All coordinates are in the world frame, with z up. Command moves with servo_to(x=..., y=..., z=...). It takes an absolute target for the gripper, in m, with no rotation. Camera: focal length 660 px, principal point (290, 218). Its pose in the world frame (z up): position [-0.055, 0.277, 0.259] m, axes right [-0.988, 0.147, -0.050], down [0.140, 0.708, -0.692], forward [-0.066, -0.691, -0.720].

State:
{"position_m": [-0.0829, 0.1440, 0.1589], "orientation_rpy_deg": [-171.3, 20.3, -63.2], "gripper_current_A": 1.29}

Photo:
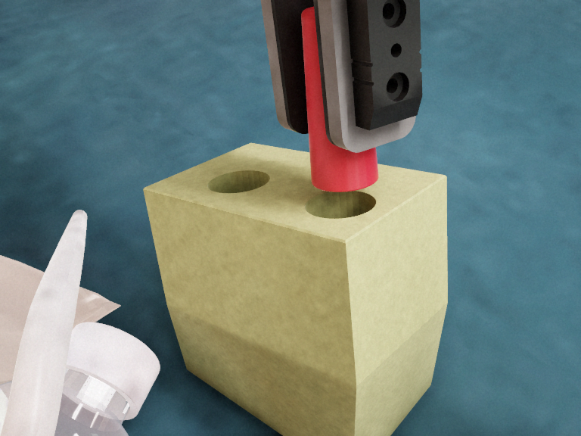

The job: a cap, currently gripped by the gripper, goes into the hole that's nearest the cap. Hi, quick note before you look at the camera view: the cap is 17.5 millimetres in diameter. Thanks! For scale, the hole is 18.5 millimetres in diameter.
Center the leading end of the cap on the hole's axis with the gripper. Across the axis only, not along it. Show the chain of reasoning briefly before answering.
Now at [-0.0829, 0.1440, 0.1589]
Move by [0.0023, 0.0030, 0.0013]
x: -0.0829 + 0.0023 = -0.0806
y: 0.1440 + 0.0030 = 0.1470
z: 0.1589 + 0.0013 = 0.1602
So: servo_to(x=-0.0806, y=0.1470, z=0.1602)
